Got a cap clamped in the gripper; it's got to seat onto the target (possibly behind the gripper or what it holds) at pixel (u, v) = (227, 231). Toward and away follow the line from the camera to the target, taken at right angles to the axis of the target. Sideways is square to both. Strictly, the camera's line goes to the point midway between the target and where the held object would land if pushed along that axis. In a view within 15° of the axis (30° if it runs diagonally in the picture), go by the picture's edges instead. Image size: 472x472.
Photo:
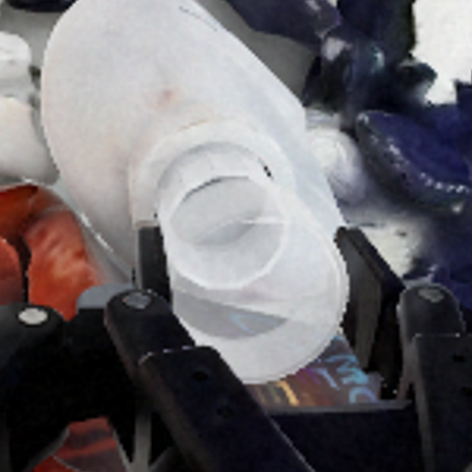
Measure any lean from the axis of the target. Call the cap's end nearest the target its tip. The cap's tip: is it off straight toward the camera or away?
Away, by 4°.

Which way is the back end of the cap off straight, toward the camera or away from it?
Toward the camera, by 4°.

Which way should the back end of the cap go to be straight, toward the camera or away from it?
Away from the camera, by 4°.

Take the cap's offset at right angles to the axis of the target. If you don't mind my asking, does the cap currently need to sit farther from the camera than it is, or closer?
farther
